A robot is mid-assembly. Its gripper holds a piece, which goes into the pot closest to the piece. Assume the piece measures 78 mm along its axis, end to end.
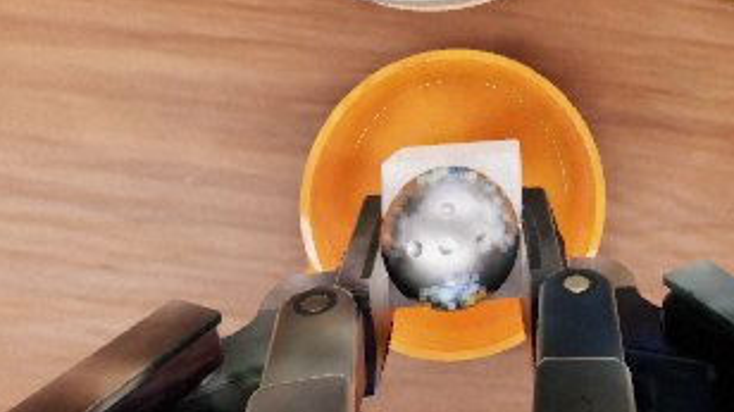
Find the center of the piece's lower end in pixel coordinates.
x=462, y=205
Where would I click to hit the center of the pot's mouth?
x=455, y=201
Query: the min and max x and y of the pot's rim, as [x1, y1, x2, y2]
[310, 58, 595, 349]
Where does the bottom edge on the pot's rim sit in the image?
x=454, y=350
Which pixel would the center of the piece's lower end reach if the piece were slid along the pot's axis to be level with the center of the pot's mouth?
x=463, y=202
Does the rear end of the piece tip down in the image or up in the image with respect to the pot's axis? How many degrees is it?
Up, 5 degrees
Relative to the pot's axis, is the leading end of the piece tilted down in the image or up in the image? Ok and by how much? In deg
Down, 5 degrees
